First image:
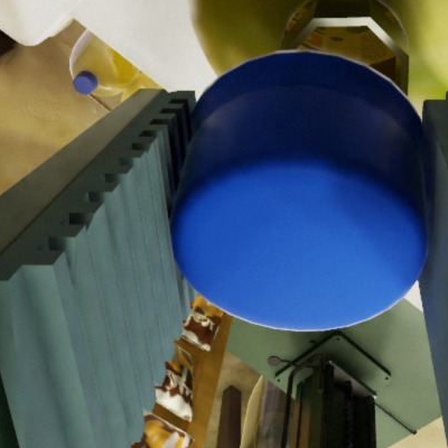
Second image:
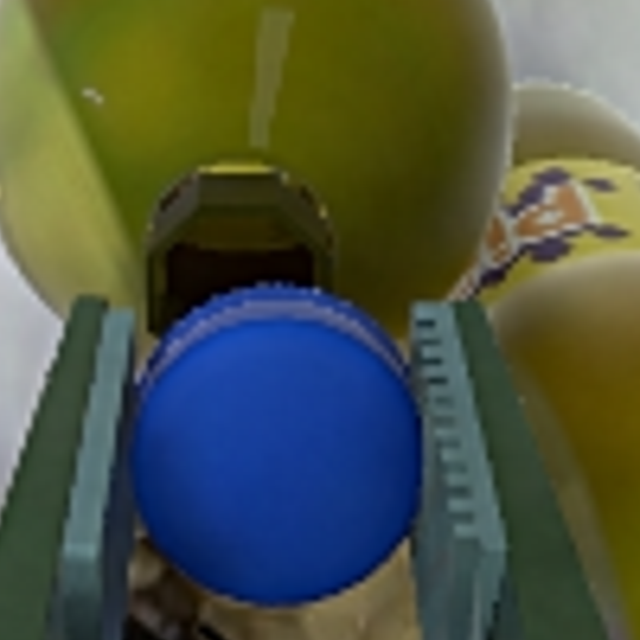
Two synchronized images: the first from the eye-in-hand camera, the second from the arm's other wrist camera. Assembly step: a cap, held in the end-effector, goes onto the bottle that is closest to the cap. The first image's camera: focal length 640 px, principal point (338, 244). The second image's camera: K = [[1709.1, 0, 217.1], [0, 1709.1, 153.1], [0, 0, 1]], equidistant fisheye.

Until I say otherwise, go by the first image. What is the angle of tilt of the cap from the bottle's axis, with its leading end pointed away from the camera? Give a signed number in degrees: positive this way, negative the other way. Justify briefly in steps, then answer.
Leading end at (306, 157)
10 mm back along its center line: (302, 209)
If it were straight, that would be at (301, 193)
The difference has a component of 16.4 px away from the camera
At about 7.22 px/mm, that's 16.4 / 7.22 = 2.3 mm
Its tail end leans asin(2.3 / 10) = 13° that way, so its leading end points towards the camera
Answer: -13

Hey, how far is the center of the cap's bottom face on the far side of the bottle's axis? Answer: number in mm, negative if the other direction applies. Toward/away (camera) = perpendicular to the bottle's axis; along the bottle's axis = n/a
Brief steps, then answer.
The first image: leading end at (306, 157), bottle at (342, 84)
The second image: leading end at (276, 430), bottle at (240, 293)
Let g be the gap along the axis, d the offset away from the first image's camera, and s the offset to the right in the first image
s ≈ -4.4 mm
In the first image it looks 9.5 mm out along the axis: 0.33 g + 0.94 d + 0.05 s = 9.5
In the second image it looks 14.7 mm out along the axis: 0.34 g - 0.94 d - 0.08 s = 14.7
Solving: g = 35.9 mm, d = -2.3 mm
Answer: -2.3

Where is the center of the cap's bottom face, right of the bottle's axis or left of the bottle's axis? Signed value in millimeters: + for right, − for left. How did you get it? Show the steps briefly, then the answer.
Leading end at (306, 157), bottle at (342, 84)
Gap along the axis ≈ 35.7 mm
Pushed straight on, it lands at (318, 70)
Its miss has a component of 24.4 px left
Scale that way ≈ 5.56 px/mm
Offset = 24.4 / 5.56 = 4.4 mm
Answer: -4.4
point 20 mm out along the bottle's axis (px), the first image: (340, 128)
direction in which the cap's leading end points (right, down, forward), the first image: [0.02, -0.73, 0.69]
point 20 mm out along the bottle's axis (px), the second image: (239, 352)
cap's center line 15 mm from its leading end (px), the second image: (278, 460)
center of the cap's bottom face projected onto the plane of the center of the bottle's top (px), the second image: (272, 313)
